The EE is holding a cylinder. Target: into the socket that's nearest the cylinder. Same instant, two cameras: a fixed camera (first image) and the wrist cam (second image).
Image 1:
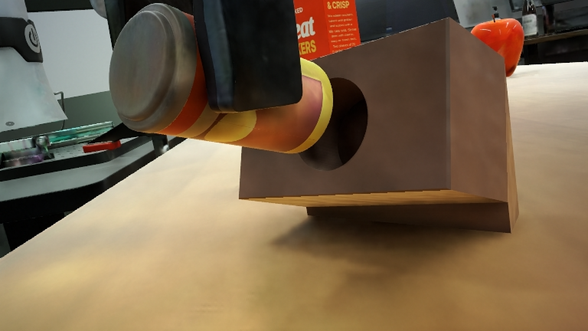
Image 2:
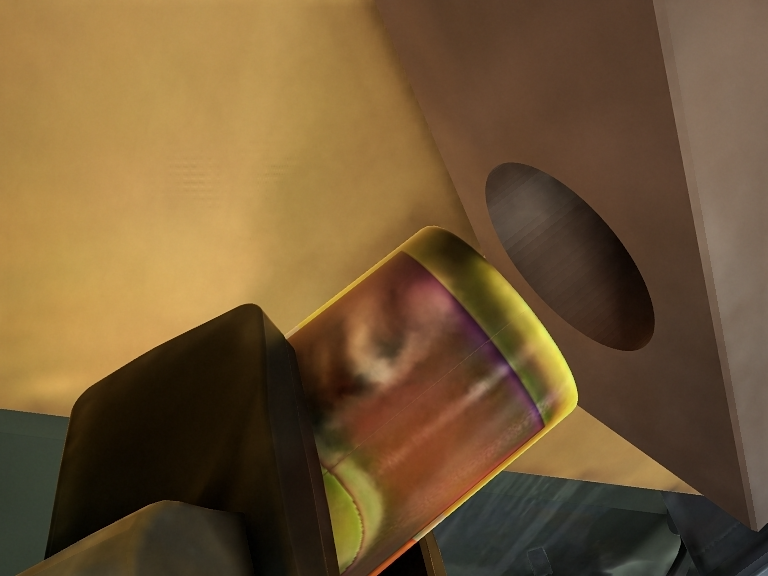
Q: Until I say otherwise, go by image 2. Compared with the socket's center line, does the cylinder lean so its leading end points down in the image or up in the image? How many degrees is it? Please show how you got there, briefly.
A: Leading end at [499, 314]
20 mm back along its center line: [364, 423]
If it were straight, that would be at [364, 423]
The difference has a component of 0.4 px down in the image
At about 9.05 px/mm, that's 0.4 / 9.05 = 0.0 mm
Its rear end leans asin(0.0 / 20) = 0° that way
So: 0°

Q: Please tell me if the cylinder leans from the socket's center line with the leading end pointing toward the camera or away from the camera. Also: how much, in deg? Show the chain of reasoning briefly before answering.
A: If it were straight, the cylinder would be seen about 73° from end-on
It's seen about 77° from end-on
Its rear end leans 77 - 73 = 4° away from the camera, so its leading end points toward the camera
So: 4° toward

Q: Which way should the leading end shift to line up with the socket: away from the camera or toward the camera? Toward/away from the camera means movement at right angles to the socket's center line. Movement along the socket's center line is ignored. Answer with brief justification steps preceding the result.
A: Image 2: leading end at [499, 314], socket at [562, 259]
Image 1: leading end at [296, 107], socket at [328, 124]
Let g be the gap along the axis, d the offset away from image 2's camera, and s the offset downward in image 2
s ≈ 0.4 mm
In image 2 it looks 9.4 mm out along the axis: 0.91 g + 0.41 d = 9.4
In image 1 it looks 10.1 mm out along the axis: 0.68 g - 0.66 d - 0.33 s = 10.1
Solving: g = 11.8 mm, d = -3.3 mm
So: Away
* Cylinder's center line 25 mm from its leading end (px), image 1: [230, 89]
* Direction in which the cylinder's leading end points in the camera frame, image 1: [0.66, 0.08, 0.75]
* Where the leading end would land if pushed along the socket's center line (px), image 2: [573, 255]
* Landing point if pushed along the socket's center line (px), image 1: [323, 116]
